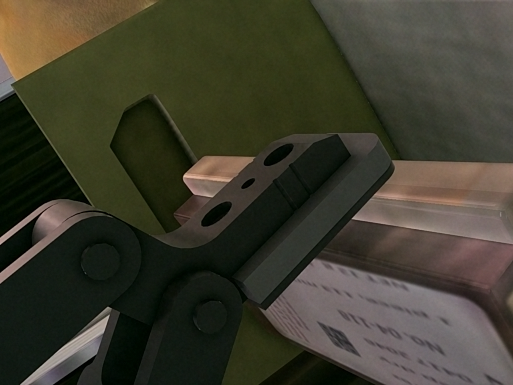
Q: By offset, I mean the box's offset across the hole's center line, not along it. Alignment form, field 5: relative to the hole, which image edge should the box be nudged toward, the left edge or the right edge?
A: Left edge
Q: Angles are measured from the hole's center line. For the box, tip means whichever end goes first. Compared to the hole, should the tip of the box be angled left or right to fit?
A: Right.
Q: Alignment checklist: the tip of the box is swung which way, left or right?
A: left
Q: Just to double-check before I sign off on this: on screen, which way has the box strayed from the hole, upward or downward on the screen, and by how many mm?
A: Downward, 18.0 mm
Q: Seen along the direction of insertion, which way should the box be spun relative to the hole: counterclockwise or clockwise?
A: It should be spun clockwise.
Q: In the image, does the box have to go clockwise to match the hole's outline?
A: Yes.
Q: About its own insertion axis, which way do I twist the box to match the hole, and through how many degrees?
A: Clockwise, through 8 degrees.
